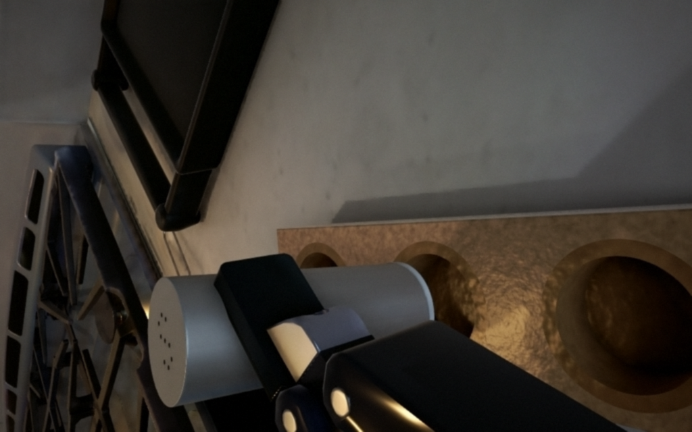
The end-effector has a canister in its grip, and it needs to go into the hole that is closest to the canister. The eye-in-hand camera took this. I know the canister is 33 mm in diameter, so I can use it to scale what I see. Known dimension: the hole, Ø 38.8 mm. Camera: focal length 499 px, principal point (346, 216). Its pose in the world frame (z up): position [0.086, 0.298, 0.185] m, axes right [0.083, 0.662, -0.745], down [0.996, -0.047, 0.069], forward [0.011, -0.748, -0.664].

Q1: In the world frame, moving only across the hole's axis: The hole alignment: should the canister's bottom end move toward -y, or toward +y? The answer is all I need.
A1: -y
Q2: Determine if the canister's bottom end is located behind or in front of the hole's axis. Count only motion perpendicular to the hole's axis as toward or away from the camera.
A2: in front
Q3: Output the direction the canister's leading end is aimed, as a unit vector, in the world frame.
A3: [0.08, 0.09, -0.99]
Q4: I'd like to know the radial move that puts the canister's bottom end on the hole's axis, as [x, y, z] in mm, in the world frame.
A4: [2.7, -4.0, 0.0]
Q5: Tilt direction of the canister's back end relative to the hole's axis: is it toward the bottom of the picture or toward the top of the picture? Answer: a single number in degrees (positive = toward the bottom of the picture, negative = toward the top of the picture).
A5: -6
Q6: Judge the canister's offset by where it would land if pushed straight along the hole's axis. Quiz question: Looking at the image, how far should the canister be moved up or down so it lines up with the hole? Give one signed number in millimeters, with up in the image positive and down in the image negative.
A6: -1.4 mm
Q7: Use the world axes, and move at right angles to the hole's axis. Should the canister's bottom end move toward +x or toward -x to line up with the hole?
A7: +x
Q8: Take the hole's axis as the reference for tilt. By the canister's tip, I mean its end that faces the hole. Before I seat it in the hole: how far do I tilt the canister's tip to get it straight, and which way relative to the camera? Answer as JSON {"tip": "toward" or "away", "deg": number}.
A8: {"tip": "away", "deg": 3}
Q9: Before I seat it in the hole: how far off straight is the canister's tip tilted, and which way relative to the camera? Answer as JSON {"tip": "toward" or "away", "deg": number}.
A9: {"tip": "toward", "deg": 3}
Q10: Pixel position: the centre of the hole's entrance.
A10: (431, 304)
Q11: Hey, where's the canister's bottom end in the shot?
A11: (400, 309)
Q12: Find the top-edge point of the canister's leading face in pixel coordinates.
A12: (389, 263)
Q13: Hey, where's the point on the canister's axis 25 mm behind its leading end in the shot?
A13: (341, 317)
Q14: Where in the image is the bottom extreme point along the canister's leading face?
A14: (410, 358)
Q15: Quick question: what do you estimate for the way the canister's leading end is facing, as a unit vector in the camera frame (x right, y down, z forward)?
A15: [0.80, 0.01, 0.60]
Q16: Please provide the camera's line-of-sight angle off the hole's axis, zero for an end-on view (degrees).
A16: 41
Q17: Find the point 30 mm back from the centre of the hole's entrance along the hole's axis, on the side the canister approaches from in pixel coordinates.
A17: (376, 320)
